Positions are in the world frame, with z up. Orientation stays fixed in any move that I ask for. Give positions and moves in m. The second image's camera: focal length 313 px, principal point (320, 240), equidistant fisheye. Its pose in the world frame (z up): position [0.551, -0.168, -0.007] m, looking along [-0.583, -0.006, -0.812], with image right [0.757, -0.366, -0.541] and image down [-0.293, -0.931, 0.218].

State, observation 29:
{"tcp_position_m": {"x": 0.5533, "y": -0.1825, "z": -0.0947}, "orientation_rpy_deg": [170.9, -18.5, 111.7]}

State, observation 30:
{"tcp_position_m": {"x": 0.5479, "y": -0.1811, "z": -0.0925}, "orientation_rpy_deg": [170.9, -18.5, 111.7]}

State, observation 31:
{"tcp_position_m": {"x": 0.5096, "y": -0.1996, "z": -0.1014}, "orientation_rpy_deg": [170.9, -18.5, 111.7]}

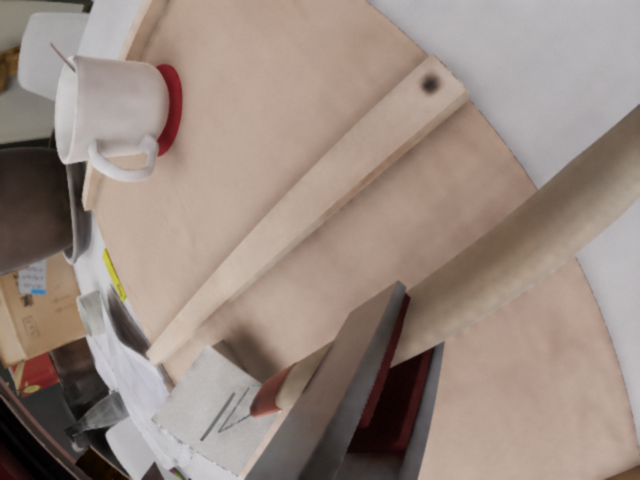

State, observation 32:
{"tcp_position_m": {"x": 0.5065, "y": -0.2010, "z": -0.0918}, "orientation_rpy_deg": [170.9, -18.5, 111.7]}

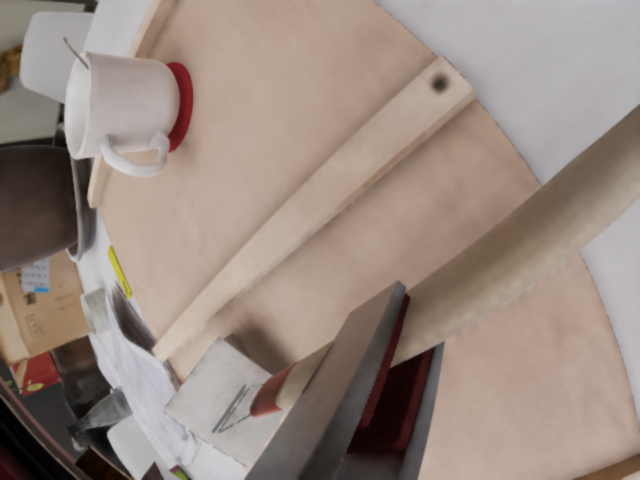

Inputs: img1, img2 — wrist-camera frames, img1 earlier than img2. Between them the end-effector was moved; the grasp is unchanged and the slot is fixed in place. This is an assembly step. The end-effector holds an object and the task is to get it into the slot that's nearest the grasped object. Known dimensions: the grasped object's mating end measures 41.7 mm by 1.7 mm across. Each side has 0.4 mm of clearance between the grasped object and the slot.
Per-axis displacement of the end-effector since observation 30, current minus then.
{"x": -0.0414, "y": -0.0199, "z": 0.0007}
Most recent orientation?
[170.9, -18.5, 111.7]
